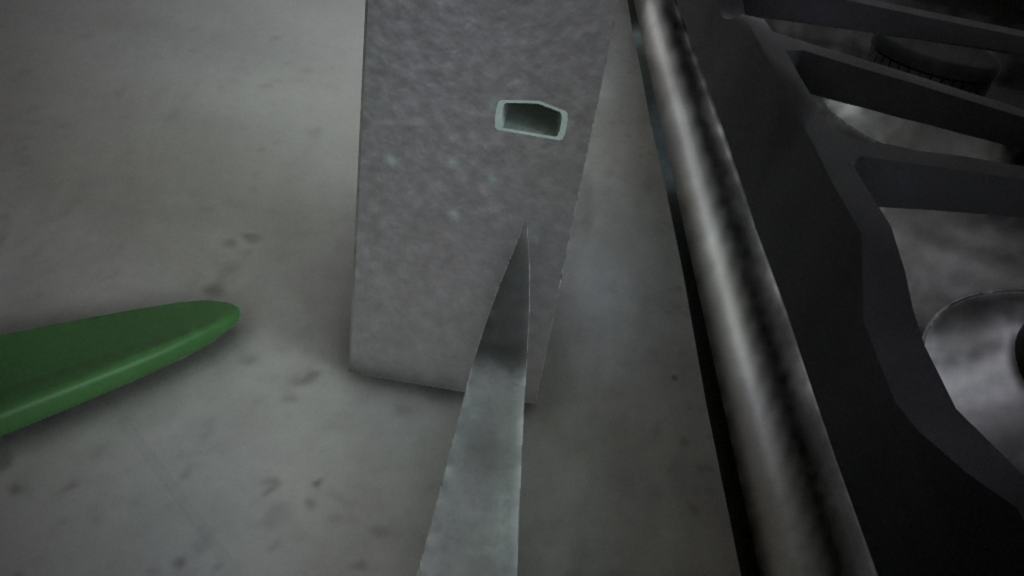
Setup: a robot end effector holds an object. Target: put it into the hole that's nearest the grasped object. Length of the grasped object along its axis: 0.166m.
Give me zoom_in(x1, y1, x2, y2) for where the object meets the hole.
zoom_in(420, 0, 750, 330)
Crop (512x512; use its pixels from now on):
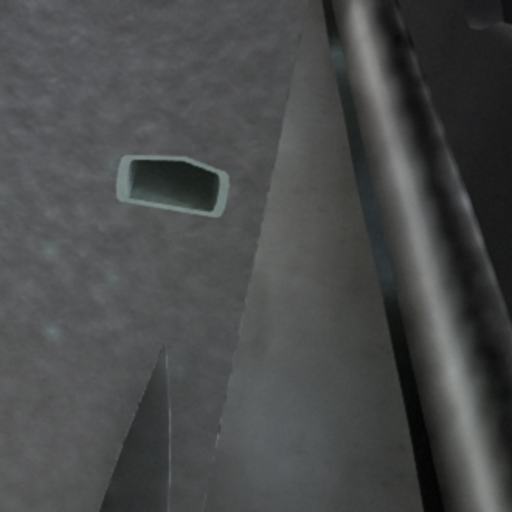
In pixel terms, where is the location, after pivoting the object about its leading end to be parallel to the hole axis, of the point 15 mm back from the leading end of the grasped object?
[148, 441]
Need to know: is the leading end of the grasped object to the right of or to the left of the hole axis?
right
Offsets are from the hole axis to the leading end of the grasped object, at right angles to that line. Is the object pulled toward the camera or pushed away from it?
pushed
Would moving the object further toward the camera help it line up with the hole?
Yes
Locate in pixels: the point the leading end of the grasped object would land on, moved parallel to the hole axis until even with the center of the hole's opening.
[181, 240]
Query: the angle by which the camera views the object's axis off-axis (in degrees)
31
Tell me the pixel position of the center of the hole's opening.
[172, 182]
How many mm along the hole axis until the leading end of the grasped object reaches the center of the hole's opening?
21.5 mm
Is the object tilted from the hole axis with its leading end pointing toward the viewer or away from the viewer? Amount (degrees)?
2° toward
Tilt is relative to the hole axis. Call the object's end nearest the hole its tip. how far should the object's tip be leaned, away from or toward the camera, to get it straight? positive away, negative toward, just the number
+2°
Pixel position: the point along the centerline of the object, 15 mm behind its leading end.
[148, 446]
